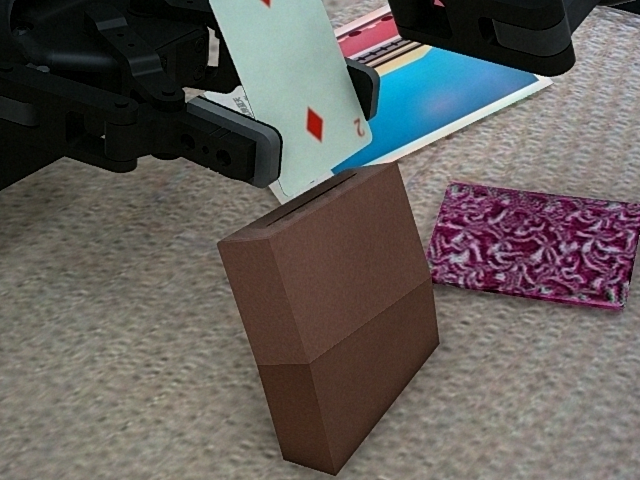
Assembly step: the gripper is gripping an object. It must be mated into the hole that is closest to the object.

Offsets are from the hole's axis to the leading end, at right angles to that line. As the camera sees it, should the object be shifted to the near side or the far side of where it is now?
the far side
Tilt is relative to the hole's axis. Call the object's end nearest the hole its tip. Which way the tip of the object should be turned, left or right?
It should be turned to the left.
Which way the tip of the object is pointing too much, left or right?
It points too much to the right.
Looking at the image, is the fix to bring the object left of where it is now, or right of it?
The fix is to bring it left.
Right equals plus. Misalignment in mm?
10.0 mm
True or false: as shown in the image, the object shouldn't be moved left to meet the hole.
False
